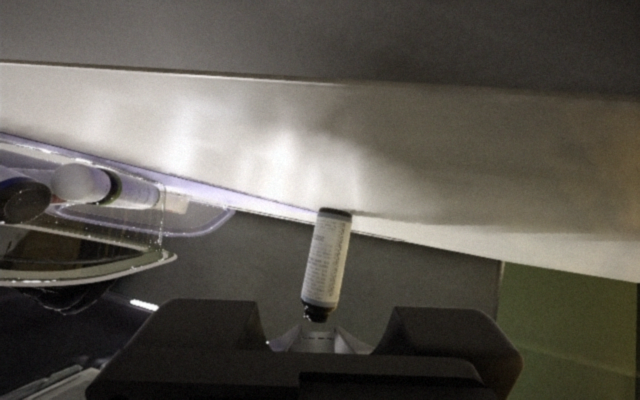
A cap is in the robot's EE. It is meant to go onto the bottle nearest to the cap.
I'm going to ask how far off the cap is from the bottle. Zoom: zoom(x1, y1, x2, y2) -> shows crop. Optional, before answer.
zoom(270, 270, 370, 370)
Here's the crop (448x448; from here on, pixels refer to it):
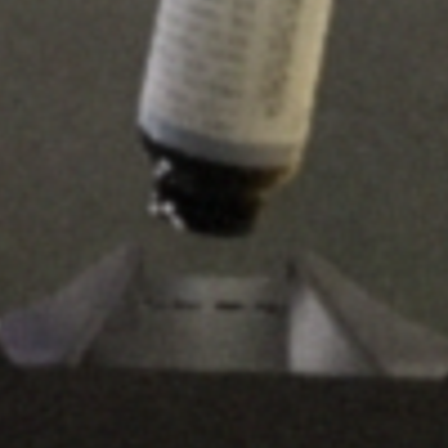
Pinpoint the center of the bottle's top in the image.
[205, 213]
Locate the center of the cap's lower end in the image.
[216, 278]
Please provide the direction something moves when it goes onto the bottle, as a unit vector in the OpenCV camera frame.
[0.19, -0.97, 0.12]
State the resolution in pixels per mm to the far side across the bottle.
2.6
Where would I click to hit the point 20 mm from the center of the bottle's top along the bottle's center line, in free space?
[177, 360]
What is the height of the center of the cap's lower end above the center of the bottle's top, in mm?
8
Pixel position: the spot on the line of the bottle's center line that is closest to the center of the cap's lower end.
[195, 268]
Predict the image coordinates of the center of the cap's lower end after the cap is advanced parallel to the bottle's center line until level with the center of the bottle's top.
[226, 222]
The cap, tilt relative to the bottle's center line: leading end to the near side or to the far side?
Far side
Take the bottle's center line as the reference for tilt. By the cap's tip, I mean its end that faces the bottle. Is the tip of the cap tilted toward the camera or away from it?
away
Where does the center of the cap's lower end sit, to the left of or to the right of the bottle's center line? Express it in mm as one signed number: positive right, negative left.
3
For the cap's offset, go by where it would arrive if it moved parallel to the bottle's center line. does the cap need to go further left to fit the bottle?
yes
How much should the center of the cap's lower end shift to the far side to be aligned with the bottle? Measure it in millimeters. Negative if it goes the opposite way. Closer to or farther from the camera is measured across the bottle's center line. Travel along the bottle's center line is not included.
2
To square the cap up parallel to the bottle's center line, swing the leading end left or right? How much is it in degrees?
9.7 deg right
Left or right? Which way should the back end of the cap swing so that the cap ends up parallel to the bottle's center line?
Left
